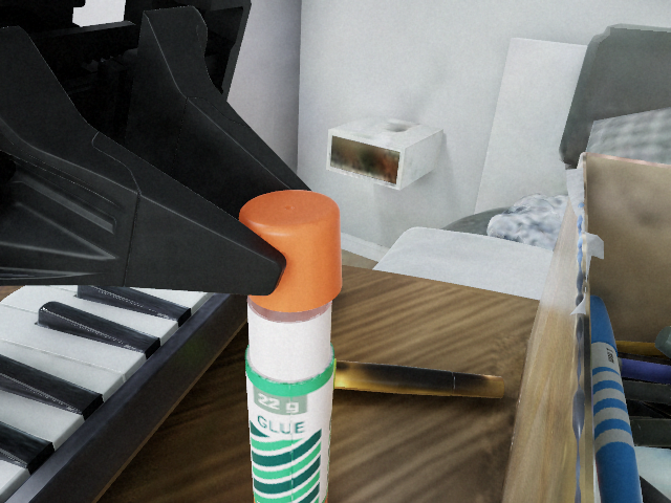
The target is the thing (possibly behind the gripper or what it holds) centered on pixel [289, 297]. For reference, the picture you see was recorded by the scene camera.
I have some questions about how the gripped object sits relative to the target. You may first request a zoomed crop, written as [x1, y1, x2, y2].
[210, 170, 380, 340]
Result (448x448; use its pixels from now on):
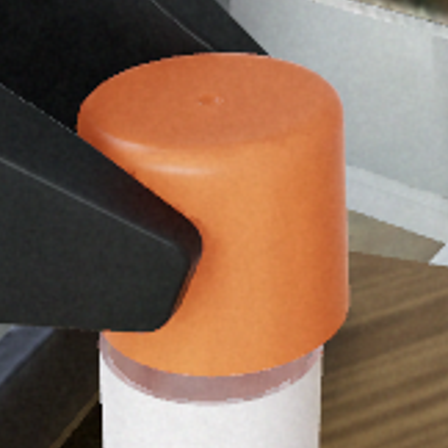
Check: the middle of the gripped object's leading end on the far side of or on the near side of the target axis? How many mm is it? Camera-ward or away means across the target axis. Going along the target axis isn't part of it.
far side, 2 mm
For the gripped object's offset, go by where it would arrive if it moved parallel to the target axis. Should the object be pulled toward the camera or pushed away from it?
pulled
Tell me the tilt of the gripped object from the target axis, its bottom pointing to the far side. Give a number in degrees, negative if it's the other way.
-1
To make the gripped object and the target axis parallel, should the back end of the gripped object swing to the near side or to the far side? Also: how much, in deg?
near side, 1 degree
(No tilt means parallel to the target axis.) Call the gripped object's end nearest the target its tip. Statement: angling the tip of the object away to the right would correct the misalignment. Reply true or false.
false
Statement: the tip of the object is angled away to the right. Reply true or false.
true
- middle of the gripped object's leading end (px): (224, 305)
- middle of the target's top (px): (211, 337)
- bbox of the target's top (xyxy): [98, 278, 321, 405]
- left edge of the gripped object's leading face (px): (98, 312)
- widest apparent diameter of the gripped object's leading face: 251 px
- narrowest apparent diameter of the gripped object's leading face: 134 px
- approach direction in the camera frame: [-0.04, 0.87, 0.49]
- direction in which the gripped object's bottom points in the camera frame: [0.02, 0.88, 0.48]
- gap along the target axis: 3 mm
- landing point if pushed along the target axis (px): (224, 325)
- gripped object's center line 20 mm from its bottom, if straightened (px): (224, 130)
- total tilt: 3 degrees
